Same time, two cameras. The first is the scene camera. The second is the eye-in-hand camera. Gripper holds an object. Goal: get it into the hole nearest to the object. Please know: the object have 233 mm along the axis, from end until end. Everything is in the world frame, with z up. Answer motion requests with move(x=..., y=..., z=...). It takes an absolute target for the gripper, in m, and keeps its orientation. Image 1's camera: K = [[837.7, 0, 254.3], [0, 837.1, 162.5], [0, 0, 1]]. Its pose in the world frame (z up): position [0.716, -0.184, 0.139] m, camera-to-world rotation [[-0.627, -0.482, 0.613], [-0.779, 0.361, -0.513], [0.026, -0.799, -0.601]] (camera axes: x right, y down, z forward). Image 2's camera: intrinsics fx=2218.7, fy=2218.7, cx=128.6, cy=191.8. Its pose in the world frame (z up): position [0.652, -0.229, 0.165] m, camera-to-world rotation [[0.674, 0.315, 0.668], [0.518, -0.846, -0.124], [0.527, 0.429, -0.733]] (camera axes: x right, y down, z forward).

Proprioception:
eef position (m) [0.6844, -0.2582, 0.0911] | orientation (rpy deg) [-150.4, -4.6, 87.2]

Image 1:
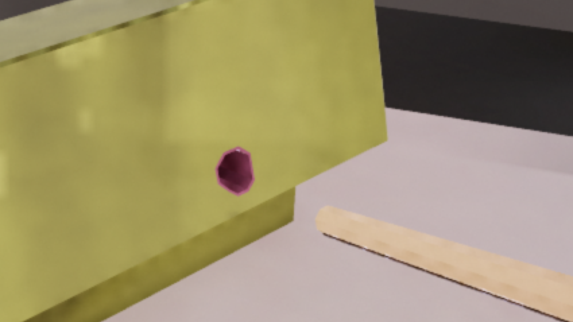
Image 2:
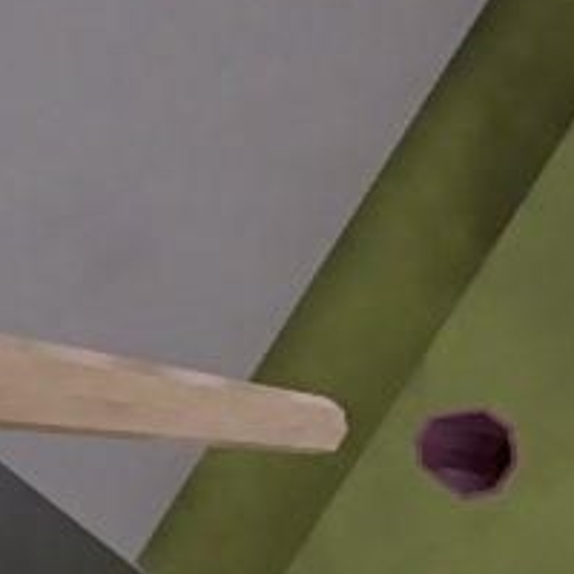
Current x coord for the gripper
0.6844 m
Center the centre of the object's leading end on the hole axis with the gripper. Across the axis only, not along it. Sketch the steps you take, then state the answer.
Now at [0.6844, -0.2582, 0.0911]
Move by [0.0013, 0.0024, 0.0042]
x: 0.6844 + 0.0013 = 0.6857
y: -0.2582 + 0.0024 = -0.2558
z: 0.0911 + 0.0042 = 0.0953
Answer: move(x=0.6857, y=-0.2558, z=0.0953)
